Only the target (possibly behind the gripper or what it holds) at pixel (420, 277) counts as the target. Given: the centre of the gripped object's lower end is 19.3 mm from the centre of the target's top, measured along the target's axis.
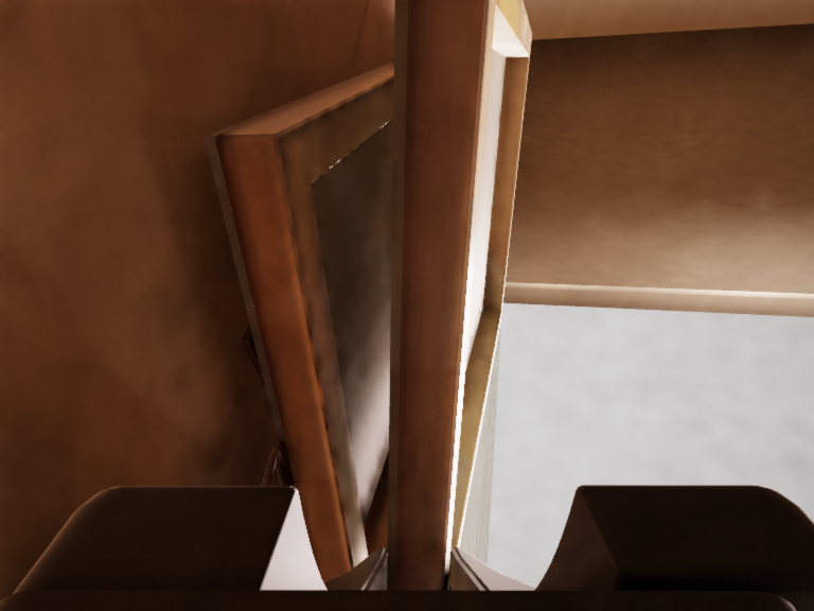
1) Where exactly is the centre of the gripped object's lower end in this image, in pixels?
(463,262)

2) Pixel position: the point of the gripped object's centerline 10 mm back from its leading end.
(489,264)

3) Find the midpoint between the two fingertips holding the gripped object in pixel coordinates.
(415,560)

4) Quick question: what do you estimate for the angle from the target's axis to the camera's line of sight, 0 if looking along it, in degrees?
79°

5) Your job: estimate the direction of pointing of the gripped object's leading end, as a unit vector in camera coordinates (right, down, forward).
[-0.97, -0.12, 0.21]

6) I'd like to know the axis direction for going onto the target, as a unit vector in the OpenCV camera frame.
[-0.98, -0.05, 0.21]

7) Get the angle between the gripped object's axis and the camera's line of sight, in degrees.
84°

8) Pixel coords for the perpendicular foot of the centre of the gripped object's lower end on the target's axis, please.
(466,278)

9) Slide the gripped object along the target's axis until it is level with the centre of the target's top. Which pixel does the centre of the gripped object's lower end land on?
(415,260)

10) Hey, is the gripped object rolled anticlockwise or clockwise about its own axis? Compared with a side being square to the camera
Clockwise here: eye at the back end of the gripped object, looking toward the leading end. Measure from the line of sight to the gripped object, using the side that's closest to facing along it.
anticlockwise

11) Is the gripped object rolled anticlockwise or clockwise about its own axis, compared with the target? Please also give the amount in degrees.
clockwise, 6°

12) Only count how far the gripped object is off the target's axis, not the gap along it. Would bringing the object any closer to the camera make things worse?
Yes

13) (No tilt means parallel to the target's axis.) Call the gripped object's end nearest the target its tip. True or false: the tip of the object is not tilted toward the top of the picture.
False

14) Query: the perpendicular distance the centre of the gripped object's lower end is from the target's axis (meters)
0.013 m
